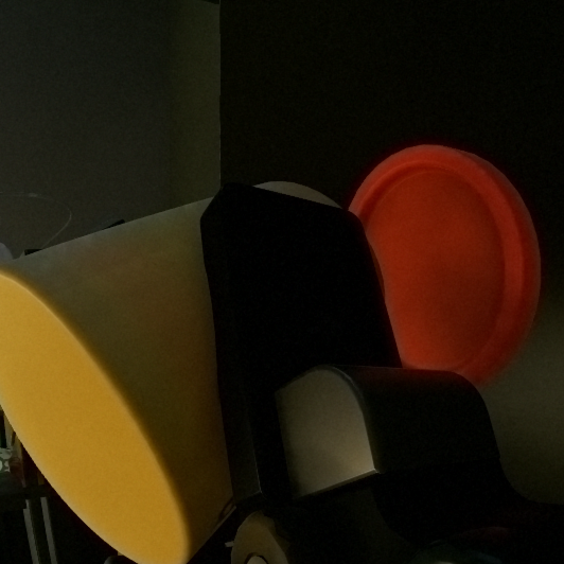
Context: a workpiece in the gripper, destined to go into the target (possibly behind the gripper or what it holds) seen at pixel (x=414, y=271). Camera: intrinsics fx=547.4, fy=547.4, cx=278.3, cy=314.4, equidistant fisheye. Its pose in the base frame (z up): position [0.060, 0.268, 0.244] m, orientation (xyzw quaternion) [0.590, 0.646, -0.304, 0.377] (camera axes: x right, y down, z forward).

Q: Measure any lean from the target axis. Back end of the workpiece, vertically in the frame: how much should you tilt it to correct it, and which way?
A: 21°, up
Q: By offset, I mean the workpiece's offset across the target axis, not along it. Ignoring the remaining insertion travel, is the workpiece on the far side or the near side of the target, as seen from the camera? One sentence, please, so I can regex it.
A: It is on the far side.
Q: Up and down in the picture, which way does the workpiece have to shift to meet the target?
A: Up
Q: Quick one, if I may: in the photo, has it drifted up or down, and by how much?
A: Down, 1.3 mm
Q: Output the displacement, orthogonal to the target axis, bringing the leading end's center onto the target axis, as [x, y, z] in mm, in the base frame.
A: [-1.5, 3.2, 0.0]
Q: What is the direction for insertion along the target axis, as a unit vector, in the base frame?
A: [0.00, 0.00, -1.00]
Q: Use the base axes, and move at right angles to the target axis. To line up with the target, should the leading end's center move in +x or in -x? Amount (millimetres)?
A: -x, 1.5 mm
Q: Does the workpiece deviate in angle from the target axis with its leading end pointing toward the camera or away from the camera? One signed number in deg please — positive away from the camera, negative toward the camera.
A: 17
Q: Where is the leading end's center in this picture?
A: (296, 278)
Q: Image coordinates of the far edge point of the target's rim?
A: (346, 272)
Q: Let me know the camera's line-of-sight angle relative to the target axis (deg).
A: 44 degrees
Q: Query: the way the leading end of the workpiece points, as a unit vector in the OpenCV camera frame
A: [0.60, -0.42, 0.68]
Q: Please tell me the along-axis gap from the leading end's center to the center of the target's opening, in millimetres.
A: 28.1 mm
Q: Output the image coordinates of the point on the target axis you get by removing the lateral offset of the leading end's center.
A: (306, 271)
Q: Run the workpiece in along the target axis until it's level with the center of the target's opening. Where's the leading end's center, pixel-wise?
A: (403, 277)
